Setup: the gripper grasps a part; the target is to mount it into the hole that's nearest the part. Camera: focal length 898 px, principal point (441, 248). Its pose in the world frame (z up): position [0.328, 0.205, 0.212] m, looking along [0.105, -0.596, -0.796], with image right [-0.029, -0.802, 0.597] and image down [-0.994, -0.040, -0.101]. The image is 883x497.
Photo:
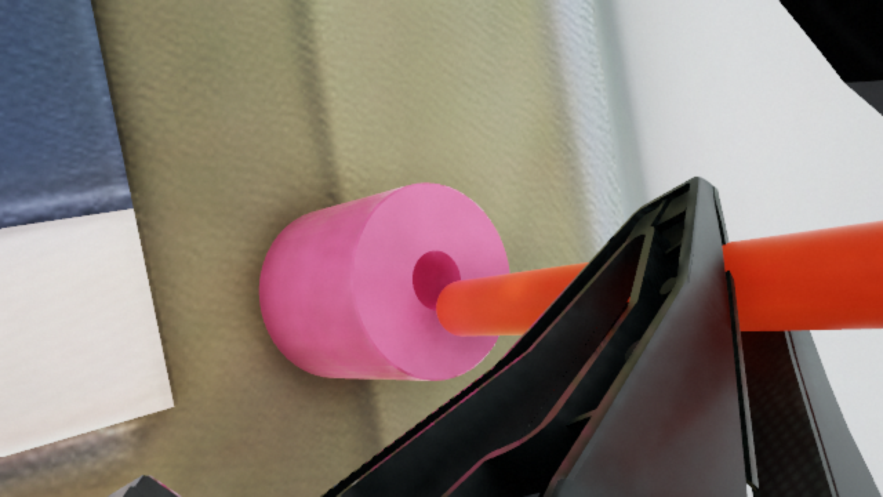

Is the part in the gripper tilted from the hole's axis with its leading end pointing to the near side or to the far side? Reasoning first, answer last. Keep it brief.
If it were straight, the part would be seen about 38° from end-on
It's seen about 24° from end-on
Its rear end leans 38 - 24 = 14° to the near side, so its leading end points to the far side
Final answer: far side
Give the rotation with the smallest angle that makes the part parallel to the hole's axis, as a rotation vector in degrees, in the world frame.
[14, 1, 0]
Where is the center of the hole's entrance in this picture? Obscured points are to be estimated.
(437, 280)
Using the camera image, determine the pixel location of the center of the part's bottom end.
(460, 308)
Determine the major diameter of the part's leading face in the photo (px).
55
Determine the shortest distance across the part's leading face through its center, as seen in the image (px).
50
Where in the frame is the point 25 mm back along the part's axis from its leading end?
(509, 304)
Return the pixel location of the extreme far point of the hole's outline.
(460, 278)
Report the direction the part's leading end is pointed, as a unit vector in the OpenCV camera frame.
[-0.38, 0.09, 0.92]
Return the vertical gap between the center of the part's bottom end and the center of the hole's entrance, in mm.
6.9
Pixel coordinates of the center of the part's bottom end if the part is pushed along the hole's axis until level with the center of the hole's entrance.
(441, 310)
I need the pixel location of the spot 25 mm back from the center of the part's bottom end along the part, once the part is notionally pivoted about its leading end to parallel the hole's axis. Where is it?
(534, 302)
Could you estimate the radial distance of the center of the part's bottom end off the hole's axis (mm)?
7.0
